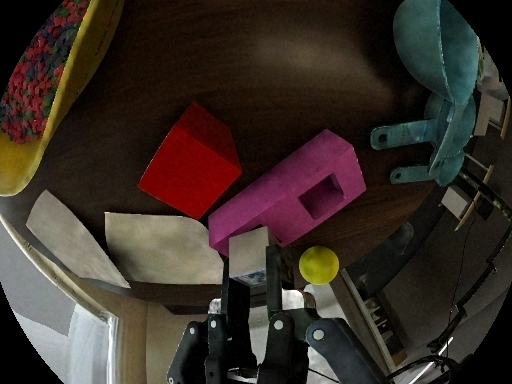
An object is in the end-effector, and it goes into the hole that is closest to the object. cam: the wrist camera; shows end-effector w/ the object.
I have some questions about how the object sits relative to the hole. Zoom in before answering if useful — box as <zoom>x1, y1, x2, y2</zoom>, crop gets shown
<zoom>180, 180, 300, 300</zoom>
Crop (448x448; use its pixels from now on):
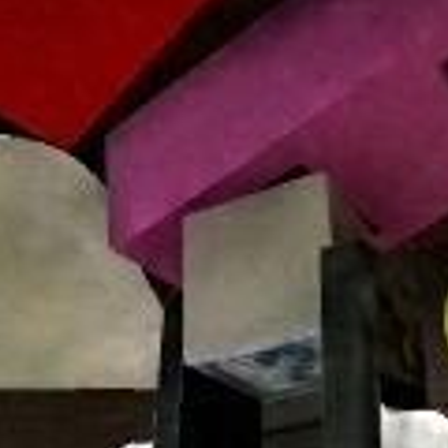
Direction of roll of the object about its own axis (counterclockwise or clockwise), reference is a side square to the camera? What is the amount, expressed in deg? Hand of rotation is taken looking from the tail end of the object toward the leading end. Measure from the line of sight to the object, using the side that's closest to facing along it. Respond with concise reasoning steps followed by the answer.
Across its leading end, its midline runs from (221, 248) to (353, 206)
Square to the camera, that would run from (212, 235) to (357, 219)
So it's rolled about 22° counterclockwise
=> Counterclockwise, 22°
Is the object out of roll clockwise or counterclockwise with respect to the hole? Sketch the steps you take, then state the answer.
Across its leading end, its midline runs from (221, 248) to (353, 206)
Matched to the hole, that would run from (228, 253) to (347, 200)
So it's rolled about 10° clockwise
=> Clockwise
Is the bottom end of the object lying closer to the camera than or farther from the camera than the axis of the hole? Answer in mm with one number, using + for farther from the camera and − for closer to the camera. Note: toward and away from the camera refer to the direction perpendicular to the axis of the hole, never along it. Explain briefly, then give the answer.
Leading end at (285, 228), hole at (284, 237)
Gap along the axis ≈ 3.1 mm
Pushed straight in, it lands at (282, 216)
Its miss has a component of 21.2 px closer to the camera
Scale that way ≈ 3.21 px/mm
Offset = 21.2 / 3.21 = 6.6 mm
=> -6.6
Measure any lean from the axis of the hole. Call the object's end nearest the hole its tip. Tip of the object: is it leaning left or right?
Right.
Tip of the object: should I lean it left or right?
Left.
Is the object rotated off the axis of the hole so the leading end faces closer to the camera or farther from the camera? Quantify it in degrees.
Closer, 7°
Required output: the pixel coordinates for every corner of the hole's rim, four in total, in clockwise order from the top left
(177, 240), (298, 161), (383, 231), (273, 297)
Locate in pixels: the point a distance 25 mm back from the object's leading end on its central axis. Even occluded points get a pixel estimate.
(299, 353)
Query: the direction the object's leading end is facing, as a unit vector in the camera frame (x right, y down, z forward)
[-0.09, -0.69, 0.72]
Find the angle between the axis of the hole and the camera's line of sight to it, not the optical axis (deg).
53°
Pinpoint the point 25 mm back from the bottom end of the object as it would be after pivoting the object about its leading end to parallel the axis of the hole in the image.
(316, 343)
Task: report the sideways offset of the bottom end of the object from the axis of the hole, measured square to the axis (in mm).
6.6 mm
